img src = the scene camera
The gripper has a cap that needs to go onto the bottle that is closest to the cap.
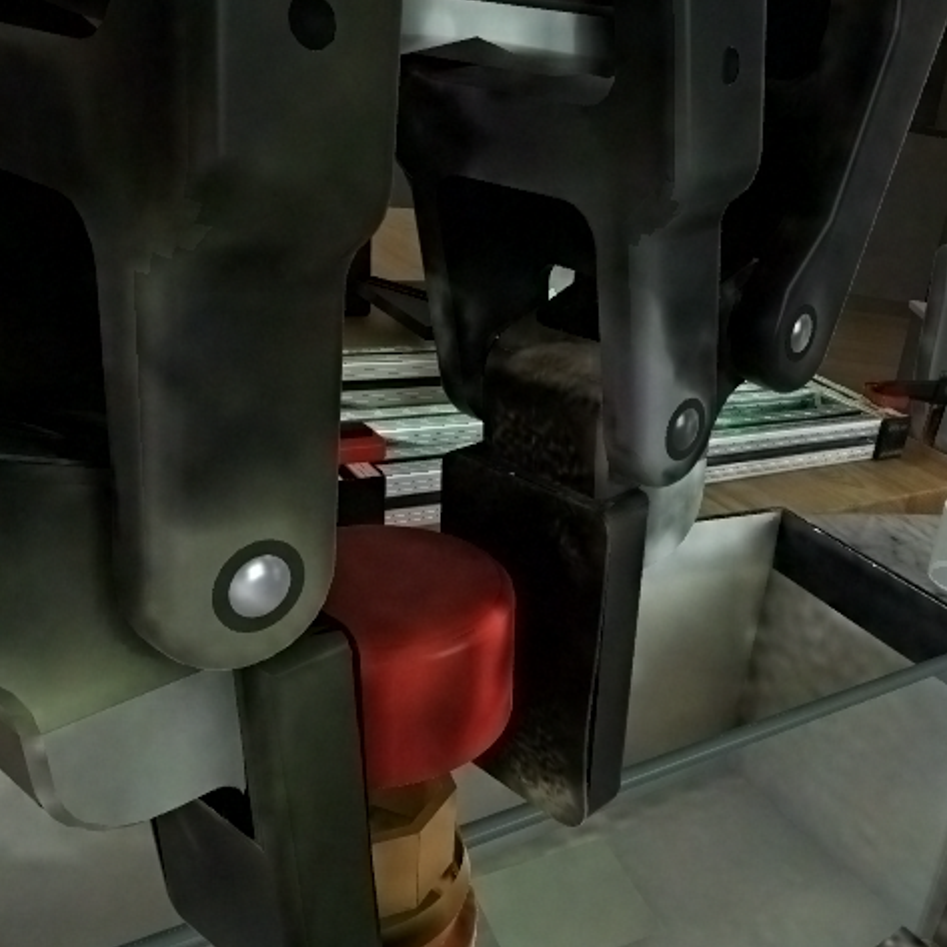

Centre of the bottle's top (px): (357, 784)
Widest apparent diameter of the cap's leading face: 273 px
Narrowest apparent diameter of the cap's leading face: 153 px
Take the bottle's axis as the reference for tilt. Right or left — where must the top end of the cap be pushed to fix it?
It must be pushed to the right.
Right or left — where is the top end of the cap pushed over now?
It is pushed over to the left.
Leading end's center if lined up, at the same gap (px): (357, 686)
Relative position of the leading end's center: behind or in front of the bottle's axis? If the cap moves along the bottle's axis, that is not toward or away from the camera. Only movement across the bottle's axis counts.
In front
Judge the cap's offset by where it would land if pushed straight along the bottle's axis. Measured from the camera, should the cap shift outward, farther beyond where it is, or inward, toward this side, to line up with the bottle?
Outward
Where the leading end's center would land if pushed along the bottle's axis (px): (380, 803)
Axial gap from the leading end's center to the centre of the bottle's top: 12.3 mm
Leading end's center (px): (381, 704)
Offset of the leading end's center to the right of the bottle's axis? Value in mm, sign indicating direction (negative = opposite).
2.2
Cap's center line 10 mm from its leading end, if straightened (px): (382, 615)
